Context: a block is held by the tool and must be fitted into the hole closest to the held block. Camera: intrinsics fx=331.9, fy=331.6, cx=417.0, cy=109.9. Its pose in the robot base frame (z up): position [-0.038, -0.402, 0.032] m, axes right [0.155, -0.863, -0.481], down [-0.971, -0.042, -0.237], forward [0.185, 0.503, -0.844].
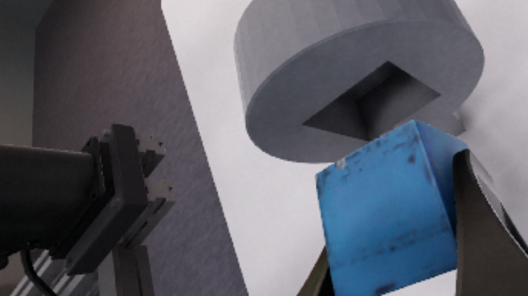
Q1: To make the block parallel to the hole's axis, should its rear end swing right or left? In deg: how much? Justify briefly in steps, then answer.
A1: Leading end at (396, 156)
30 mm back along its center line: (416, 225)
If it were straight, that would be at (421, 223)
The difference has a component of 5.2 px left
At about 2.53 px/mm, that's 5.2 / 2.53 = 2.1 mm
Its rear end leans asin(2.1 / 30) = 4° that way, so its leading end points right
Final answer: Right, 4°

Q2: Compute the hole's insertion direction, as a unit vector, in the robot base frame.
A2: [0.82, 0.57, 0.00]

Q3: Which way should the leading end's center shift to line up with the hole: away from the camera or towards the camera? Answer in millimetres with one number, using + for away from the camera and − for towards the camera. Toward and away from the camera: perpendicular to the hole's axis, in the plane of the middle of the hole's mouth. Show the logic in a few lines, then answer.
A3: Leading end at (396, 156), hole at (377, 108)
Gap along the axis ≈ 30.2 mm
Pushed straight in, it lands at (375, 100)
Its miss has a component of 8.2 px towards the camera
Scale that way ≈ 1.01 px/mm
Offset = 8.2 / 1.01 = 8.1 mm
Final answer: 8.1

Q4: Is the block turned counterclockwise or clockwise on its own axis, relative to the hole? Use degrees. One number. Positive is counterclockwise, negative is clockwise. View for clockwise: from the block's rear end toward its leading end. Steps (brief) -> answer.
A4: Across its leading end, its midline runs from (353, 179) to (444, 131)
Matched to the hole, that would run from (353, 179) to (444, 131)
So it's rolled about 0°
Final answer: 0

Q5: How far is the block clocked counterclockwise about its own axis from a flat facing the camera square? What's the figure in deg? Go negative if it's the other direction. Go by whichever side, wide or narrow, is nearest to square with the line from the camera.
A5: 29

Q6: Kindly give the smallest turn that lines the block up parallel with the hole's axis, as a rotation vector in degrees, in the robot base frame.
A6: [1, -1, 4]
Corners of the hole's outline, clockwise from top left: (300, 124), (387, 60), (442, 94), (369, 141)
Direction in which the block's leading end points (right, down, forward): [-0.30, -0.85, 0.44]
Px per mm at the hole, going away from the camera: 1.0
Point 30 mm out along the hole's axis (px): (397, 162)
